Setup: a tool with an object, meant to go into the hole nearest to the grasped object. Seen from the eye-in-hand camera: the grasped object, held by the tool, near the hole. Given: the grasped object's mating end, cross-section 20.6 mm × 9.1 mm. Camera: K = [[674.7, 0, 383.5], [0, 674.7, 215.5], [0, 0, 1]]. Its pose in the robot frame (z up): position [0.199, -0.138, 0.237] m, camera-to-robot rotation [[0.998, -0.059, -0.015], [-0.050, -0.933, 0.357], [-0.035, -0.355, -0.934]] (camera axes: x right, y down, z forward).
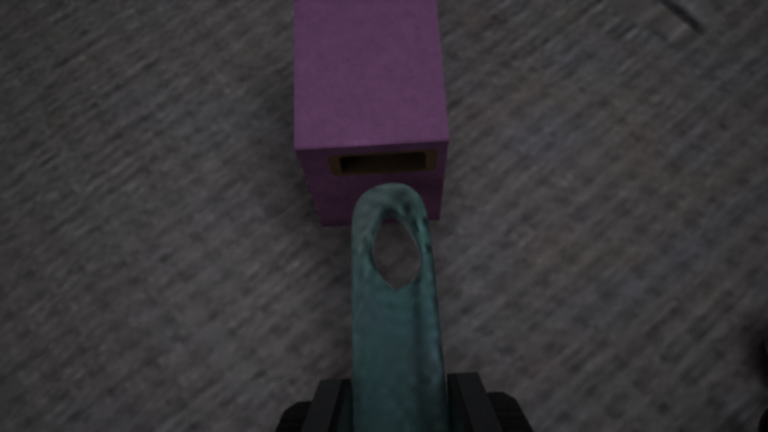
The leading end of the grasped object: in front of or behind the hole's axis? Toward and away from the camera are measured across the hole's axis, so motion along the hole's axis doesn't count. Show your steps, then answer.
Leading end at [389, 186], hole at [383, 163]
Gap along the axis ≈ 5.5 mm
Pushed straight in, it lands at [388, 167]
Its miss has a component of 4.3 px away from the viewer
Scale that way ≈ 1.69 px/mm
Offset = 4.3 / 1.69 = 2.5 mm
Answer: Behind
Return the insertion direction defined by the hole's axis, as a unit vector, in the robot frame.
[0.00, 1.00, 0.00]
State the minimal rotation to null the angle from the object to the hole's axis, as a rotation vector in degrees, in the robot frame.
[-6, 0, 0]
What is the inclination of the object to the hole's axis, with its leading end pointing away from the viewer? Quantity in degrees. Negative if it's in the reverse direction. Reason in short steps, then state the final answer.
If it were straight, the object would be seen about 67° from end-on
It's seen about 72° from end-on
Its rear end leans 72 - 67 = 5° away from the viewer, so its leading end points toward the viewer
Answer: -5
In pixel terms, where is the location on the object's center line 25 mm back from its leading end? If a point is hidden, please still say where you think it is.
[395, 285]
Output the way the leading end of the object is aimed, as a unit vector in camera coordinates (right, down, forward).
[-0.05, -0.96, 0.26]
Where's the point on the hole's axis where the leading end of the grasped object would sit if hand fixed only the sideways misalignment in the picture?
[384, 183]
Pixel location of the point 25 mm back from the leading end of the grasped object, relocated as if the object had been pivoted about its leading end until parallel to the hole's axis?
[394, 283]
